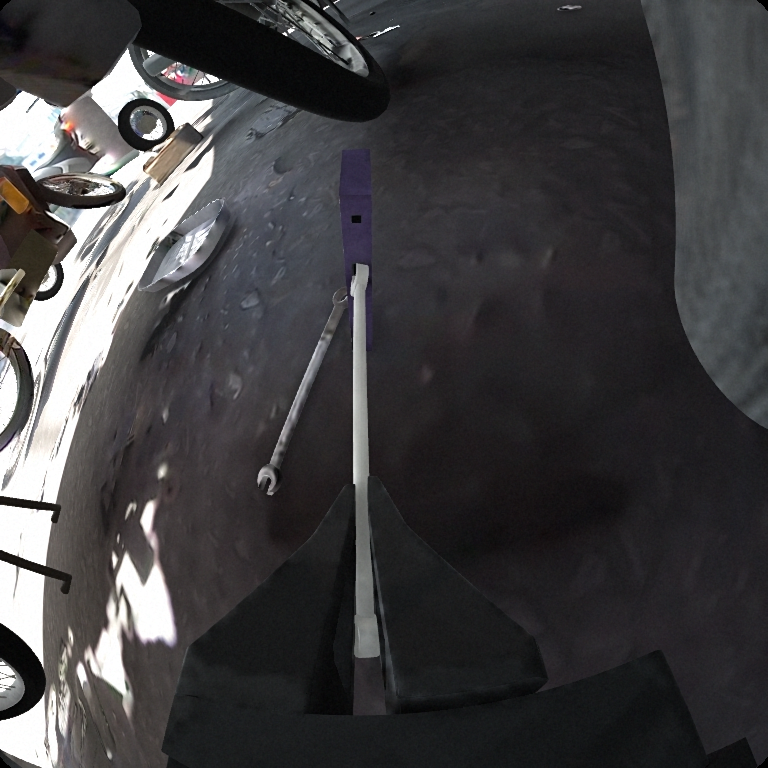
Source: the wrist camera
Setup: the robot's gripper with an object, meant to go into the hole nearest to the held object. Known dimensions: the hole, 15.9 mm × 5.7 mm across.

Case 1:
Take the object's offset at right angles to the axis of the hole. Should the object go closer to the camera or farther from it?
Farther
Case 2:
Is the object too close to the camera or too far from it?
Too close
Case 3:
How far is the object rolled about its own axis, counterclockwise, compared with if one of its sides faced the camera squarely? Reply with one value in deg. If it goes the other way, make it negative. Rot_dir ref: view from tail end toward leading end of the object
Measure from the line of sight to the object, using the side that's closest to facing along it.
-14
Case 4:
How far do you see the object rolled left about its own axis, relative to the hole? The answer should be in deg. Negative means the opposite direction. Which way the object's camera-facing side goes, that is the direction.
-16
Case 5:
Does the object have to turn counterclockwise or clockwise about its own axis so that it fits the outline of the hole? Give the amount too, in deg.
16 degrees counterclockwise
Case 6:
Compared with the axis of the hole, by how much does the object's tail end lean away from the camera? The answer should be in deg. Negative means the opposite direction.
-8
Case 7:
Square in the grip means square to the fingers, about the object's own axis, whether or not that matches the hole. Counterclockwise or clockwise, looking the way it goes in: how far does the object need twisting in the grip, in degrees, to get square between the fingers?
counterclockwise, 16 degrees
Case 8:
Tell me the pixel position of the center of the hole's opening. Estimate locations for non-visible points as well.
(358, 275)
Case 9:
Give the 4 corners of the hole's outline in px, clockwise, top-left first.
(352, 263), (364, 263), (364, 285), (353, 286)
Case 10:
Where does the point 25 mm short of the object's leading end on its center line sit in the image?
(359, 306)
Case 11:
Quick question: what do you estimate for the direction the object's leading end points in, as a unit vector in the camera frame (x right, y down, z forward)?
[-0.04, -0.83, 0.56]
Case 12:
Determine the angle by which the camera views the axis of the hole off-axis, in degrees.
47
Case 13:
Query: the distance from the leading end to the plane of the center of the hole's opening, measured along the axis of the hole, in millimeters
1.0
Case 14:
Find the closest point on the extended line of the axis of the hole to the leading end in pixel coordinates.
(358, 276)
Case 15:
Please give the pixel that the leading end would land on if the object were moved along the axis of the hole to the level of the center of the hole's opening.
(359, 268)
